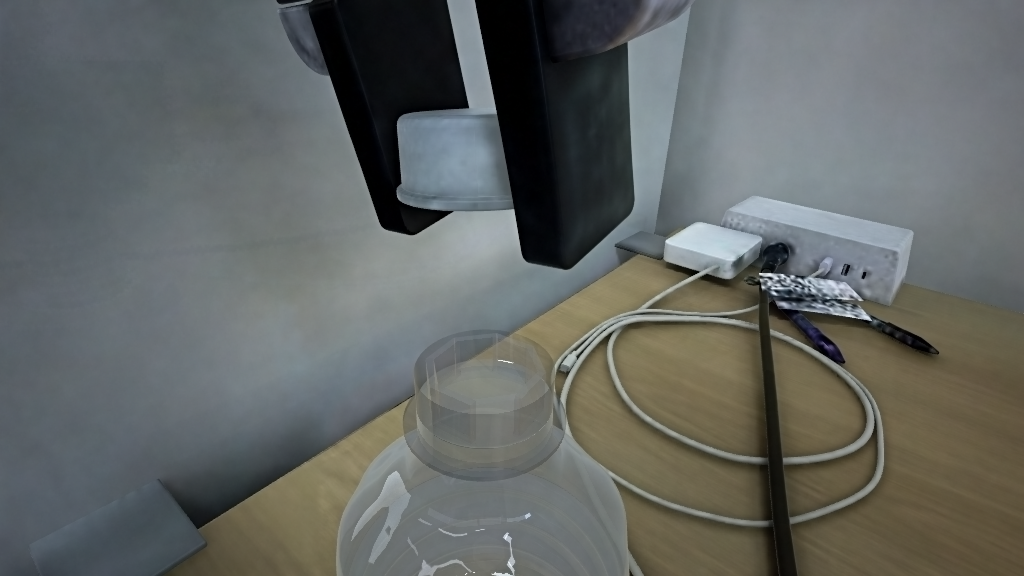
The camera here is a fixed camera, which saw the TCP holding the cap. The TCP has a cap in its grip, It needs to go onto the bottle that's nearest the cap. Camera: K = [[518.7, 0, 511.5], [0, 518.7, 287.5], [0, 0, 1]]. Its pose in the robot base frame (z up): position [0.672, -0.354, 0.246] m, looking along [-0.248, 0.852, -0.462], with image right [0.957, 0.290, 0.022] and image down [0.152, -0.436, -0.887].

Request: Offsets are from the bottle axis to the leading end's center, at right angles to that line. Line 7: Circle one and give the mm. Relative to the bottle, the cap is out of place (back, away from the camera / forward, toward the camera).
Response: Back, away from the camera, 4.5 mm

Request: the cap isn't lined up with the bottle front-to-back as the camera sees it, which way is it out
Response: back, away from the camera

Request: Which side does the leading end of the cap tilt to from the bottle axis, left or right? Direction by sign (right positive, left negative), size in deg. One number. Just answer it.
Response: 3.0

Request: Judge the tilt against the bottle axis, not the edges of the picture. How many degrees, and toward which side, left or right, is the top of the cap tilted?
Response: 3.0 degrees, left

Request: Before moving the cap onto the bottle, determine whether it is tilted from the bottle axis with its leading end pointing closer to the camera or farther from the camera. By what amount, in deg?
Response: Closer, 6.4°

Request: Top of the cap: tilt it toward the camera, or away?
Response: Toward

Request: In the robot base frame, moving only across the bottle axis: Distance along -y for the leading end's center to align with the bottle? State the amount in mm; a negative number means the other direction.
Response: 4.5

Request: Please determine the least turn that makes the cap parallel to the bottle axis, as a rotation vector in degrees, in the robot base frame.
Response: [5, 5, 0]

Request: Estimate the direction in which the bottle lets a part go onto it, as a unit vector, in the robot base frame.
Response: [0.00, 0.00, -1.00]

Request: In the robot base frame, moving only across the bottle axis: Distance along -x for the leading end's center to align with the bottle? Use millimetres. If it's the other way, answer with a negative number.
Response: -0.8

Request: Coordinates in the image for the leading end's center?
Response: [489, 191]

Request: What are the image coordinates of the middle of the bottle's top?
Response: [484, 365]

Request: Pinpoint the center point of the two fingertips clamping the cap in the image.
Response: [502, 224]

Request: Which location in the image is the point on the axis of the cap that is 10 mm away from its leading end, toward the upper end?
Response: [485, 125]

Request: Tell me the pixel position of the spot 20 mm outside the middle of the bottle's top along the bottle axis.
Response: [484, 264]

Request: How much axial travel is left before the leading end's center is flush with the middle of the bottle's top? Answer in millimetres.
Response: 30.7 mm

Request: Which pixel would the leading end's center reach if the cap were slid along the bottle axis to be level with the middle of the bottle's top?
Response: [489, 351]

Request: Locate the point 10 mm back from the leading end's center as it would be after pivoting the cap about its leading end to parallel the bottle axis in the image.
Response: [489, 126]
